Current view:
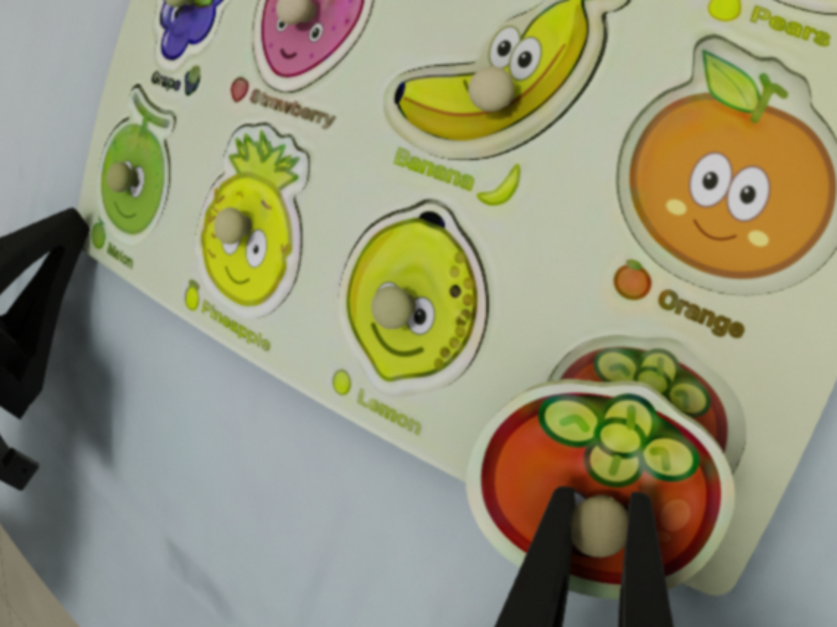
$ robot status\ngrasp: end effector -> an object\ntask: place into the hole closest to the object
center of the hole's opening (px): (639, 429)
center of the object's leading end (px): (600, 489)
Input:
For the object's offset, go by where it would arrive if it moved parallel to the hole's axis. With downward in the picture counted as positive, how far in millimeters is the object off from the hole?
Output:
+2.0 mm
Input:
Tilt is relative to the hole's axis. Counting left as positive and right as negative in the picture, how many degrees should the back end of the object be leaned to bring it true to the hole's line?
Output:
10°
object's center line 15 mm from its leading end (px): (594, 521)
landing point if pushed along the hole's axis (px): (636, 436)
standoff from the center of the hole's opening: 38.7 mm
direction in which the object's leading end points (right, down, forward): [0.10, -0.14, 0.99]
